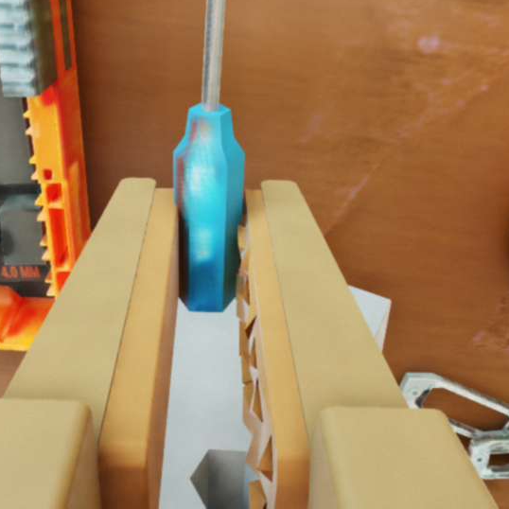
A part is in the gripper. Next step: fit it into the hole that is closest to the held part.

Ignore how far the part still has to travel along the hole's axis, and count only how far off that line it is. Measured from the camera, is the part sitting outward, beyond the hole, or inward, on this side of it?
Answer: Inward
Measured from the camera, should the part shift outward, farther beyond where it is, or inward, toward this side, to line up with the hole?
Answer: Outward
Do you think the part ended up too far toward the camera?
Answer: Yes
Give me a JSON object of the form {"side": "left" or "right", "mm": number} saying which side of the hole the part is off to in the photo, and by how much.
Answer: {"side": "left", "mm": 4}
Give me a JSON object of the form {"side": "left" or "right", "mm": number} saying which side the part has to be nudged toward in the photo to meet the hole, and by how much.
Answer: {"side": "right", "mm": 4}
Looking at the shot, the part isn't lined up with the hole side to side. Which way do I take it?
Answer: Right
